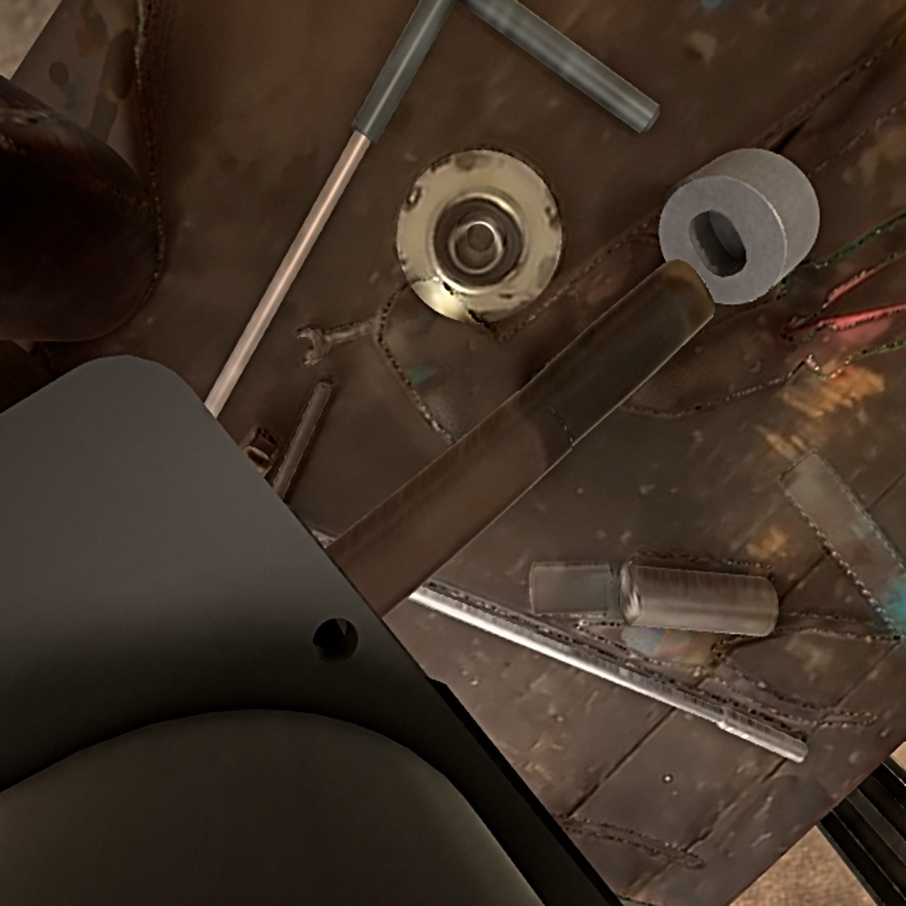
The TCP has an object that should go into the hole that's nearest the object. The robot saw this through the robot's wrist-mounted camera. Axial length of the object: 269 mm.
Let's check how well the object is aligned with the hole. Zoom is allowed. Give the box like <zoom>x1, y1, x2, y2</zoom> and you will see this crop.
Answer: <zoom>490, 100, 900, 510</zoom>
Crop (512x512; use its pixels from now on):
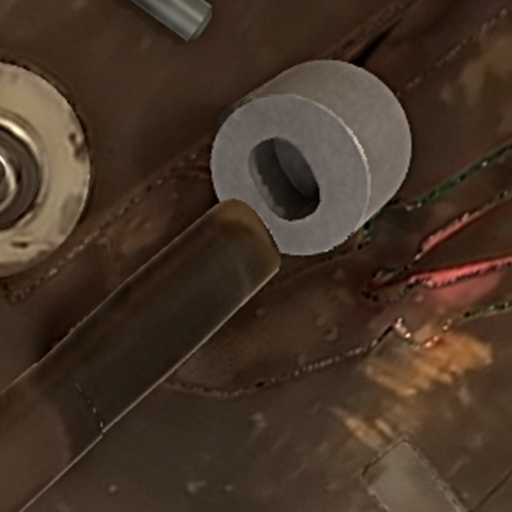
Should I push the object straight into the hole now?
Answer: No. Tilt the object's back end 4.6 degrees closer to the camera, pivoting on its leading end. Move the object 4.9 mm up in the image and 4.4 mm farther from the camera. Then push it straight in.
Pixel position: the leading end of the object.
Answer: (253, 231)
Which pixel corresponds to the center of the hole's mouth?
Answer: (283, 180)
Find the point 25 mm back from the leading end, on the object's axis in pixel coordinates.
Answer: (185, 291)
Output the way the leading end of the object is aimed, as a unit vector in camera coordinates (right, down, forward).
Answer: [0.74, -0.63, 0.26]
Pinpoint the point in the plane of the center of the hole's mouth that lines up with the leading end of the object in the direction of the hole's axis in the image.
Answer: (307, 185)
